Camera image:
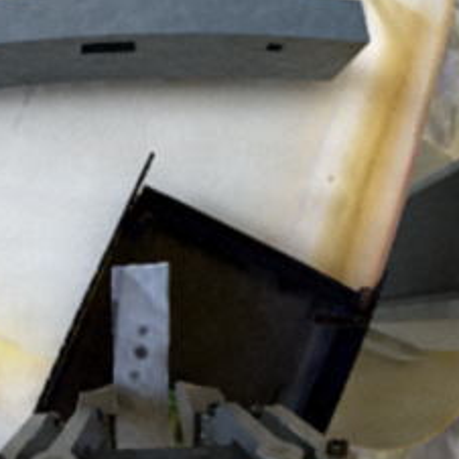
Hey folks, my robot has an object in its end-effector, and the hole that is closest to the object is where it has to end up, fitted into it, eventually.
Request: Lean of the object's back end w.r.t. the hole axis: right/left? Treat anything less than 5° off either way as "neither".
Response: neither
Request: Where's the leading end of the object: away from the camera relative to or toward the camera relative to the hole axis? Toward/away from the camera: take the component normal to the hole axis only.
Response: Toward
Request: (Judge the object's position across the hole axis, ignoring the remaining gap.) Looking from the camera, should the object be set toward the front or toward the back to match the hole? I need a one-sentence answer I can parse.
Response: It should be set toward the back.
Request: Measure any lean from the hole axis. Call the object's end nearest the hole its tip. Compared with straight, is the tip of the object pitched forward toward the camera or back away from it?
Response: The tip is pitched forward toward the camera.
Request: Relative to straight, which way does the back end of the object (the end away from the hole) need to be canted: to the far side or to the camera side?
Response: Camera side
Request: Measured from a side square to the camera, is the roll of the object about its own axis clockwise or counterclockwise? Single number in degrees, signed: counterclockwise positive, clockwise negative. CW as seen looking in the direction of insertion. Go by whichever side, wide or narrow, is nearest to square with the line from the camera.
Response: -3
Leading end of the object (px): (140, 264)
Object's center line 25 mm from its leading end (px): (142, 325)
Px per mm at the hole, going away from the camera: 1.0
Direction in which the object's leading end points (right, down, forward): [-0.04, -0.99, -0.09]
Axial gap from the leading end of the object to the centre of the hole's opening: 100.1 mm
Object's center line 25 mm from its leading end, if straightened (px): (143, 326)
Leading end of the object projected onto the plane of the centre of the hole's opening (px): (126, 40)
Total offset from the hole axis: 10.5 mm
